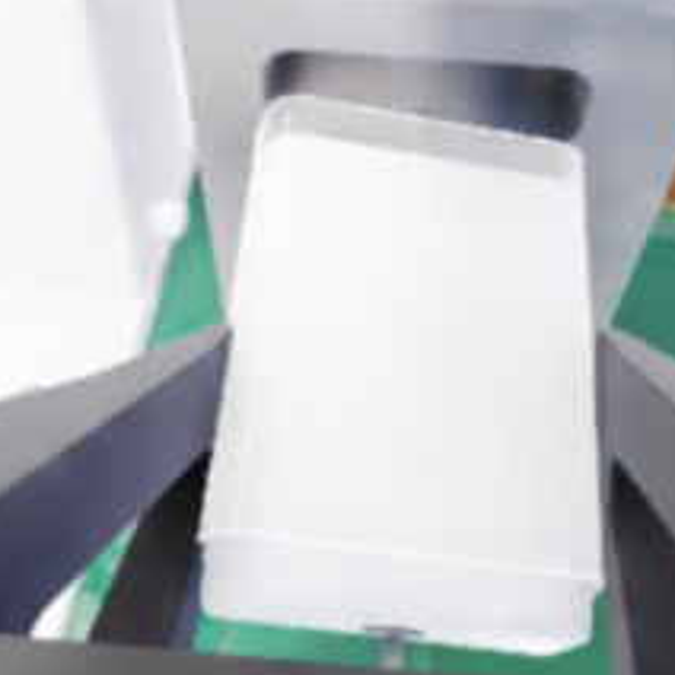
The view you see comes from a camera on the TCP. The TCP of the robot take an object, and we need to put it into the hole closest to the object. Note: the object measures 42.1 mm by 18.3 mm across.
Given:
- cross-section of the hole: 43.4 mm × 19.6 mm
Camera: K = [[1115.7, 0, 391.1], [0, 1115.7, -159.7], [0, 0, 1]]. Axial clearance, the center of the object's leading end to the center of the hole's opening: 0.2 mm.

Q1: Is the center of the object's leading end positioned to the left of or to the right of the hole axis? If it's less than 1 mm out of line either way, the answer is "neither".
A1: neither
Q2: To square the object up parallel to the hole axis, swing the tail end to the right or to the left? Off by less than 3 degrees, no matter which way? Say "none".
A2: none
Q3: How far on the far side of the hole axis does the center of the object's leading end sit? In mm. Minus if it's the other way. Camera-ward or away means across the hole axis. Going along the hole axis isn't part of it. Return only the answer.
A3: 1.6
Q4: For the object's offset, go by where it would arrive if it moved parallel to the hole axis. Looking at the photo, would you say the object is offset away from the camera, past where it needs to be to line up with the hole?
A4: Yes
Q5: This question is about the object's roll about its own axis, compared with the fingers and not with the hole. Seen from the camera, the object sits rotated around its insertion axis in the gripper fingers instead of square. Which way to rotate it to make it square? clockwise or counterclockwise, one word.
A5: counterclockwise
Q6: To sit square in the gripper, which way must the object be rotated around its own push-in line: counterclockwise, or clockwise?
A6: It must be rotated counterclockwise, by 15 degrees.
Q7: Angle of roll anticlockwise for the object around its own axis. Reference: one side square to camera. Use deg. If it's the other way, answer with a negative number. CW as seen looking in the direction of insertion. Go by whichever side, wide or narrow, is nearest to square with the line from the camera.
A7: -14
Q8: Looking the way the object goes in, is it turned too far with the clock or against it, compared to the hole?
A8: With it
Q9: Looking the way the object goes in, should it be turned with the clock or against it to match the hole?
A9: Against it
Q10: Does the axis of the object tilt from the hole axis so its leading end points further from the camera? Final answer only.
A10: No
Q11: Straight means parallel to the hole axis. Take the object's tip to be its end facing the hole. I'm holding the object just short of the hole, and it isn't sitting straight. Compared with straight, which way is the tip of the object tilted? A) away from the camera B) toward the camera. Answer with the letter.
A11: B
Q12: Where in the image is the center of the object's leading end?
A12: [420, 108]
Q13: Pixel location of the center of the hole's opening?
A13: [424, 100]
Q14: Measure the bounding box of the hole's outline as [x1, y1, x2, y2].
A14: [261, 50, 592, 146]
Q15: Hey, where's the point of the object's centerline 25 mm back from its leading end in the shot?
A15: [410, 296]
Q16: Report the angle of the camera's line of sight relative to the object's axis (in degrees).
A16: 61
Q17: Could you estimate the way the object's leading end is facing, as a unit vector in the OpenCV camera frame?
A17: [0.06, -0.74, 0.67]
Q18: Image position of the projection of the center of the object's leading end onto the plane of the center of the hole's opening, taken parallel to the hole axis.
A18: [420, 107]
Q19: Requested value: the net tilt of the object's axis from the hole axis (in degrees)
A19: 3
